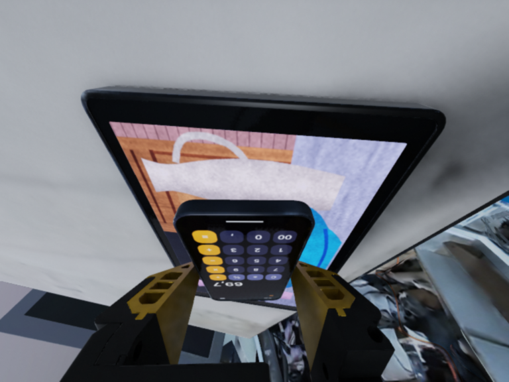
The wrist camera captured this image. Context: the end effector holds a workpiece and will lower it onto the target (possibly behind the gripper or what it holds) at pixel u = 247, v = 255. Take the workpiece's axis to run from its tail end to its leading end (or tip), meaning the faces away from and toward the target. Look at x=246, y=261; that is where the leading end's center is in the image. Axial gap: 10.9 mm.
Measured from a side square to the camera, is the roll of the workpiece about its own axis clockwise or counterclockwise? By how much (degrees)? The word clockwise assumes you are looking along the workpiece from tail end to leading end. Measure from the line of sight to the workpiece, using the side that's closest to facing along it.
counterclockwise, 1 degree
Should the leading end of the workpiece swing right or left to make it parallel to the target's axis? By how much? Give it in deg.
right, 8 degrees
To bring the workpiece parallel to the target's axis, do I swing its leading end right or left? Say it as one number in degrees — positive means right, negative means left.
8
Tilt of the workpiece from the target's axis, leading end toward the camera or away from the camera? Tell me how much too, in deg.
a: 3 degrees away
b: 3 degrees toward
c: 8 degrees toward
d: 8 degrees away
b
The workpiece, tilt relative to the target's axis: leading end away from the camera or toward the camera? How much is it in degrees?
toward, 3 degrees
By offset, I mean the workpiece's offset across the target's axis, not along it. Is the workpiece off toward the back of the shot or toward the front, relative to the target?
Toward the front
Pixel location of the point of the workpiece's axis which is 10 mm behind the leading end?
x=245, y=273
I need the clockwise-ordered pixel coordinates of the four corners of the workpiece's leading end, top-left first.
x=173, y=197, x=314, y=198, x=278, y=289, x=213, y=290
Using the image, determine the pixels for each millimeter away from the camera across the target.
0.6
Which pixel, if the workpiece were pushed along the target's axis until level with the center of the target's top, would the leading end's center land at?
x=248, y=249
